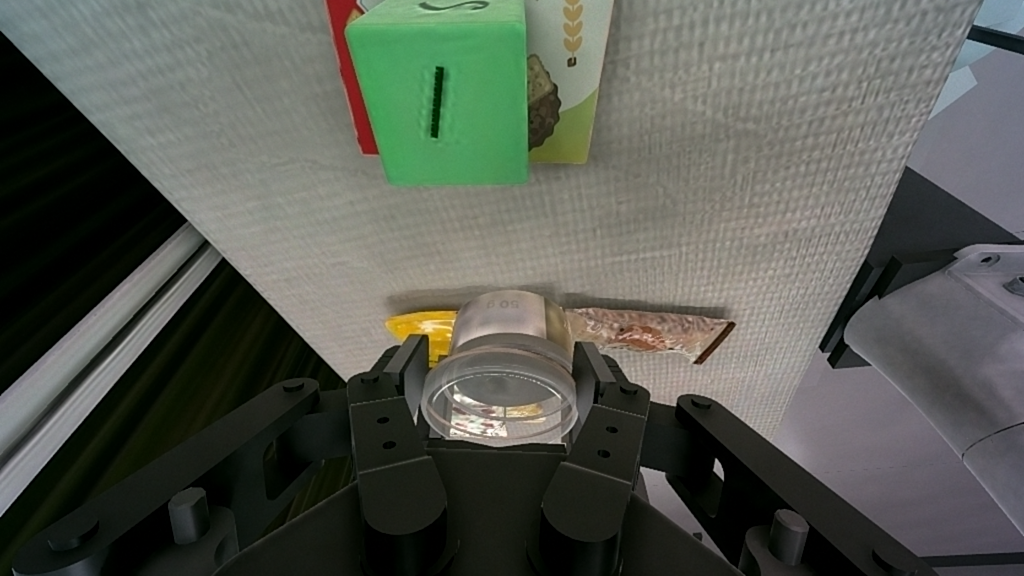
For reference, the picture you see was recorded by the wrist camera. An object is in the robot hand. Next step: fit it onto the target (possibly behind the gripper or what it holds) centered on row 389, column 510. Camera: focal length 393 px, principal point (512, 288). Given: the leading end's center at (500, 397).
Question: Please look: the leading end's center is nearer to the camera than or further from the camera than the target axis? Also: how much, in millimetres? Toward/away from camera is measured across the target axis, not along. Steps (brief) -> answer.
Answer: Leading end at (500, 397), target at (510, 389)
Gap along the axis ≈ 7.4 mm
Pushed straight on, it lands at (500, 382)
Its miss has a component of 7.1 px nearer to the camera
Scale that way ≈ 1.3 px/mm
Offset = 7.1 / 1.3 = 5.5 mm
Final answer: 5.5 mm nearer
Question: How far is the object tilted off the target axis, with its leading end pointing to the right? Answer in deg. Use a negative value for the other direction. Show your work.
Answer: Leading end at (500, 397)
10 mm back along its center line: (499, 420)
If it were straight, that would be at (499, 421)
The difference has a component of 0.6 px to the left
At about 2.58 px/mm, that's 0.6 / 2.58 = 0.2 mm
Its tail end leans asin(0.2 / 10) = 1° that way, so its leading end points to the right
Final answer: 1
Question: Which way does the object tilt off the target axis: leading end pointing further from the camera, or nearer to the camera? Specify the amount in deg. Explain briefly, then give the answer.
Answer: Leading end at (500, 397)
10 mm back along its center line: (499, 420)
If it were straight, that would be at (499, 421)
The difference has a component of 0.6 px nearer to the camera
At about 1.27 px/mm, that's 0.6 / 1.27 = 0.5 mm
Its tail end leans asin(0.5 / 10) = 3° that way, so its leading end points further from the camera
Final answer: 3° further
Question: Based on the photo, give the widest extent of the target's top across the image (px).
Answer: 138
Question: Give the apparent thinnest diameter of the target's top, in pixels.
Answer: 76
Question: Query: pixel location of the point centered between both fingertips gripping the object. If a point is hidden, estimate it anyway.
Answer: (500, 362)
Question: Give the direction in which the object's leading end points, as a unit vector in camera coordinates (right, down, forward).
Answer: [0.03, -0.66, 0.75]
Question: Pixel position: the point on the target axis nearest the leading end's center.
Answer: (510, 405)
